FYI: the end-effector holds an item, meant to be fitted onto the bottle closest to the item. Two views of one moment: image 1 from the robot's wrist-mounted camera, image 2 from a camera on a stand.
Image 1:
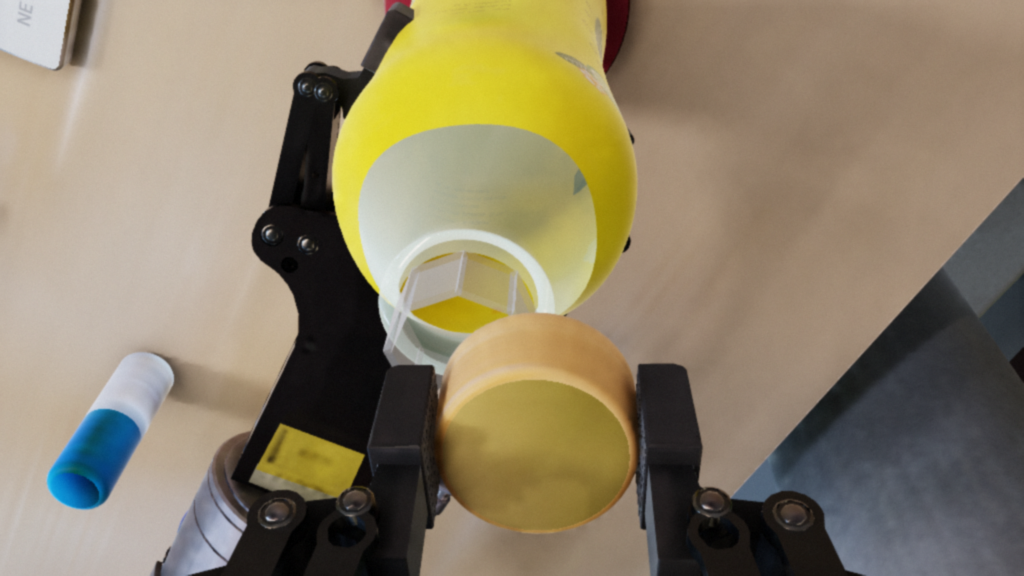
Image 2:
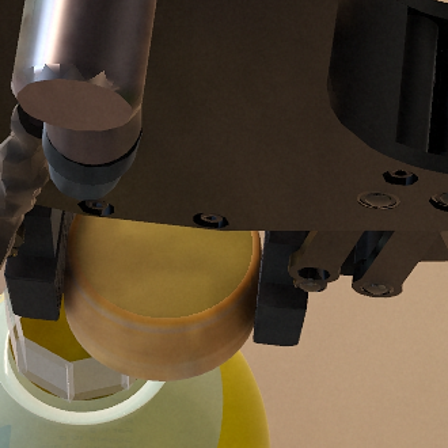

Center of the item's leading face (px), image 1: (537, 395)
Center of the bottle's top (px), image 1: (460, 353)
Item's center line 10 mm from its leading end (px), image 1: (536, 432)
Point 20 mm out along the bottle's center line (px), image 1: (448, 432)
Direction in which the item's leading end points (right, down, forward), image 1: [0.04, -0.46, 0.89]
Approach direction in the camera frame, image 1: [0.04, -0.53, 0.85]
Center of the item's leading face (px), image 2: (162, 298)
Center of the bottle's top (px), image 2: (82, 299)
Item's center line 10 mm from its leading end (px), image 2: (163, 265)
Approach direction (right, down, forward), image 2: [-0.11, 0.49, 0.86]
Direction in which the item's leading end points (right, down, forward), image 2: [-0.12, 0.56, 0.82]
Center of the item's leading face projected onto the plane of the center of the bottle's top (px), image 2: (161, 321)
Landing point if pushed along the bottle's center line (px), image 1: (538, 365)
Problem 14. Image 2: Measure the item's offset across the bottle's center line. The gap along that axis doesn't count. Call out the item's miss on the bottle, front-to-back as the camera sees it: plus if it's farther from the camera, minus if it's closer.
-4.1 mm
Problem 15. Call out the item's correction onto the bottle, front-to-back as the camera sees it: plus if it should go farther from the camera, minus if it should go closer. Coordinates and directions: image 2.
+4.1 mm
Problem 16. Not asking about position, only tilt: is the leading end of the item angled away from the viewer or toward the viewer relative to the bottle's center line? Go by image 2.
Toward
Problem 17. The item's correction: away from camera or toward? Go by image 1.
Toward the camera.
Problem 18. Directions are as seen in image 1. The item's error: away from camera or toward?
Away from the camera.
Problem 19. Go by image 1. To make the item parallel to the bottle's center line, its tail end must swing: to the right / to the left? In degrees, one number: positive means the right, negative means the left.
+1
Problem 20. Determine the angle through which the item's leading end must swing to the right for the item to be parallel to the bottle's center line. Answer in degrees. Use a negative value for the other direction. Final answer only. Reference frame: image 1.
-1
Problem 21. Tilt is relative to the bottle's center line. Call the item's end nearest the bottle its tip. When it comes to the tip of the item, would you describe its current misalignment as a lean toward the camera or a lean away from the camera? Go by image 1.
Away
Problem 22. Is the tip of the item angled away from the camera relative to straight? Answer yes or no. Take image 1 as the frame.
yes
